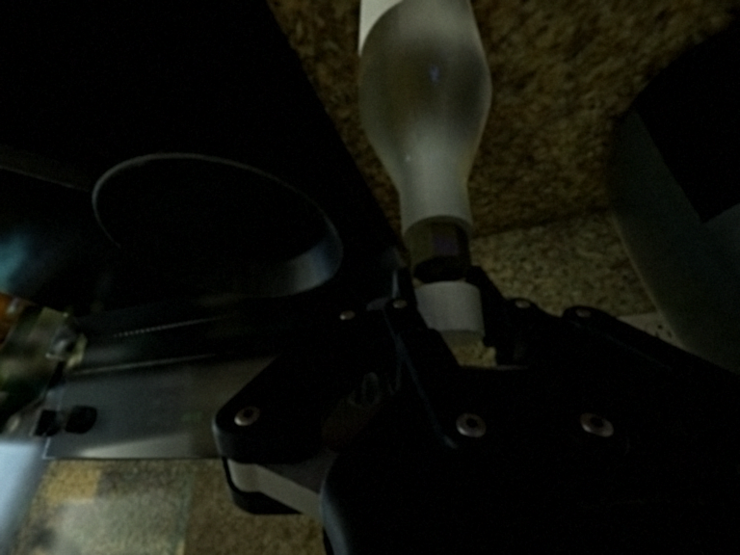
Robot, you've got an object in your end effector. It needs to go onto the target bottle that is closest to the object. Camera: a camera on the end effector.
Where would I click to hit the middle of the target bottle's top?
(441,271)
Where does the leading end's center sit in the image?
(442,296)
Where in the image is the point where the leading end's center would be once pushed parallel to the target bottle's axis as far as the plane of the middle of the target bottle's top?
(441,283)
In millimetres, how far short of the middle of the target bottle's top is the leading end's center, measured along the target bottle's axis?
6 mm
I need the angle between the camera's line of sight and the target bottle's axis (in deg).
59.6°
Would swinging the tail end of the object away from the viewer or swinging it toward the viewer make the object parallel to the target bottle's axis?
Toward
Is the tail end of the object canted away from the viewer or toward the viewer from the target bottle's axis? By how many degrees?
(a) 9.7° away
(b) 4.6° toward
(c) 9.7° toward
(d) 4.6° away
d
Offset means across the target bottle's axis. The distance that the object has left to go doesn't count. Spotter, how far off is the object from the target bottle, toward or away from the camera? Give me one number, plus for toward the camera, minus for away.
-11 mm
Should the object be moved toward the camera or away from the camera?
toward the camera
